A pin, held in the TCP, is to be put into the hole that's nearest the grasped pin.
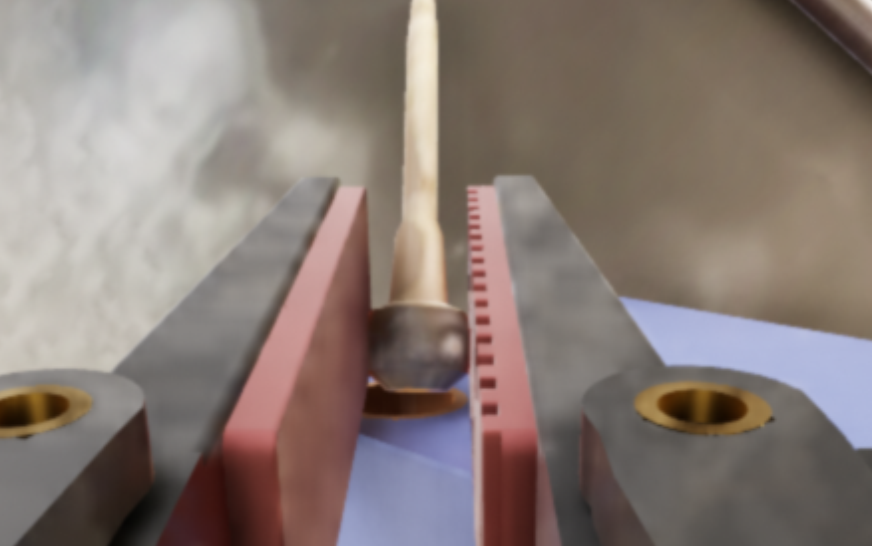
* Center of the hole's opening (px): [397, 398]
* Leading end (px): [417, 391]
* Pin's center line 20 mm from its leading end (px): [419, 219]
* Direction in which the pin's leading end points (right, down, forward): [-0.02, 1.00, -0.06]
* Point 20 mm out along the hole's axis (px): [395, 232]
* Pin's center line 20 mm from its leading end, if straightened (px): [415, 217]
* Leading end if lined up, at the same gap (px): [397, 380]
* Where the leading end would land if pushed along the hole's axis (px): [417, 410]
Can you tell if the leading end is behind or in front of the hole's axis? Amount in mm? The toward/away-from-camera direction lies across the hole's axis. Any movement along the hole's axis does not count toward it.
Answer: 5 mm in front
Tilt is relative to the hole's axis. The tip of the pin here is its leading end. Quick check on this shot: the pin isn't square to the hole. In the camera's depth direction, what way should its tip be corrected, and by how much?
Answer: Away from the camera, 20°
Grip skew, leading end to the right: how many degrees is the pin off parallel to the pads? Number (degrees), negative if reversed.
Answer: -1
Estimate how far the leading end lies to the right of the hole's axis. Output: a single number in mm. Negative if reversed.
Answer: +2
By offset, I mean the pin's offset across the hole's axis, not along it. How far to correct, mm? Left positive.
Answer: 2 mm
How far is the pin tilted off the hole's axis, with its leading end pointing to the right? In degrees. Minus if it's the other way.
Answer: -2
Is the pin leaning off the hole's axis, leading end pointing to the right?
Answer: No
